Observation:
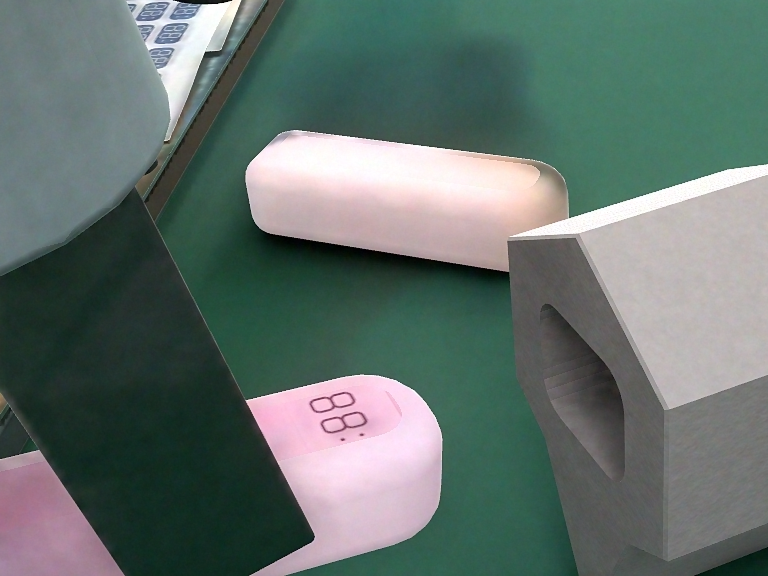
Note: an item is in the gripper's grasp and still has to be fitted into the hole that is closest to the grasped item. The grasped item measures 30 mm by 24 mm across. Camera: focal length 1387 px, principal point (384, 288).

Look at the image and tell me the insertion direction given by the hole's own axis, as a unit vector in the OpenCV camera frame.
[0.93, -0.29, 0.25]
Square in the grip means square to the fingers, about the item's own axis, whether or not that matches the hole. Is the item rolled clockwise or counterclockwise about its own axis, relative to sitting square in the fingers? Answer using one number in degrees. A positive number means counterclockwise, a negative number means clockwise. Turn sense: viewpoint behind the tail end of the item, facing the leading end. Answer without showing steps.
-2.3
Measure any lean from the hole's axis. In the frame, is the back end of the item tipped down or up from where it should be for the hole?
up
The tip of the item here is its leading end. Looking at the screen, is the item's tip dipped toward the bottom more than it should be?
Yes
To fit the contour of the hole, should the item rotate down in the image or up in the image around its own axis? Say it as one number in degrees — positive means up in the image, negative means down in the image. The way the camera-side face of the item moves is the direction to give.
1.9
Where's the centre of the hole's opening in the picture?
(580, 391)
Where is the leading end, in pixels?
(433, 442)
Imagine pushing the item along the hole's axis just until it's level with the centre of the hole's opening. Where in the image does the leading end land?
(551, 402)
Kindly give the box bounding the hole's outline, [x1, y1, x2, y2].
[540, 304, 624, 481]
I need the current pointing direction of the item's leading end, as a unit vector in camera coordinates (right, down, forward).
[0.93, -0.21, 0.30]
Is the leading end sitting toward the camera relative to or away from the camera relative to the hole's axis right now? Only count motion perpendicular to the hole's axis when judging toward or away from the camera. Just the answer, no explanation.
away
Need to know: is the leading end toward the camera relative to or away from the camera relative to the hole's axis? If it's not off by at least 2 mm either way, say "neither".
away
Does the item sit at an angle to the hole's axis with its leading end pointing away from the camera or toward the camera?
away
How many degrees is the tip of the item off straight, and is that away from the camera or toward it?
3.8°, away from the camera
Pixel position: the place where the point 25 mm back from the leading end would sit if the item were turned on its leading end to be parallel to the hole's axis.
(309, 485)
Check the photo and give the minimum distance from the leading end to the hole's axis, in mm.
17.4 mm
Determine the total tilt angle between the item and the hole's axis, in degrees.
5.6°
